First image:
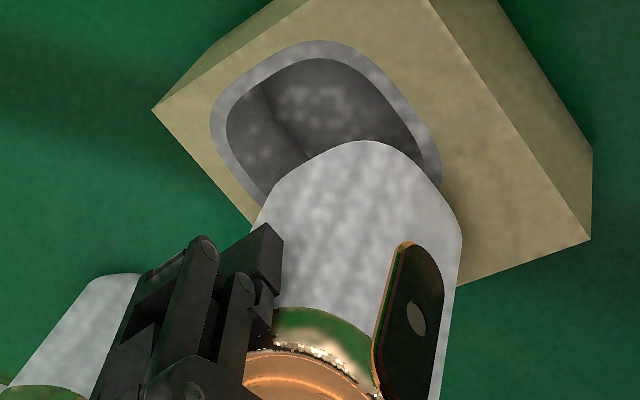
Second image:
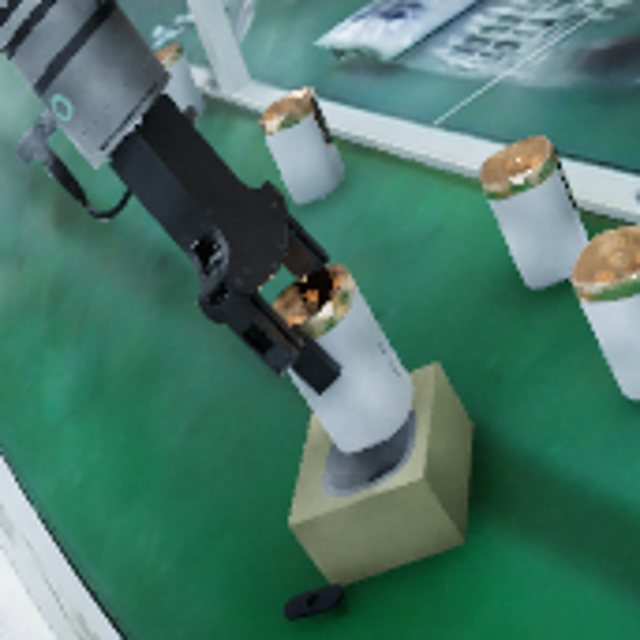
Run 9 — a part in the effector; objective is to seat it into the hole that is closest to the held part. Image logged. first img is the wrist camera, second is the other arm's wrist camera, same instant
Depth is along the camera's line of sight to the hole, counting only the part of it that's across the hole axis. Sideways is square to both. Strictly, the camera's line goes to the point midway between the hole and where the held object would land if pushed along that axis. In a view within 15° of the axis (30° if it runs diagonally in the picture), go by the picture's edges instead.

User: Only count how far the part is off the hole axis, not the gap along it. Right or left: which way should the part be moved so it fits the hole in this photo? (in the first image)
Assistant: left
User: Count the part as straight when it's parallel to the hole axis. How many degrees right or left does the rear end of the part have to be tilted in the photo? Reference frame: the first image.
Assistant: 2° left.
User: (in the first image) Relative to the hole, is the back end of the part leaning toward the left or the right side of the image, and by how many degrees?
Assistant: Toward the right side, 2 degrees
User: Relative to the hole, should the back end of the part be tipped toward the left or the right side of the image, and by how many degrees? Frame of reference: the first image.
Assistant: Toward the left side, 2 degrees
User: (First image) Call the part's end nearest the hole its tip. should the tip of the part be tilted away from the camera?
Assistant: no
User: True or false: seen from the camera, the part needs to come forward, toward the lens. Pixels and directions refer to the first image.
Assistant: True
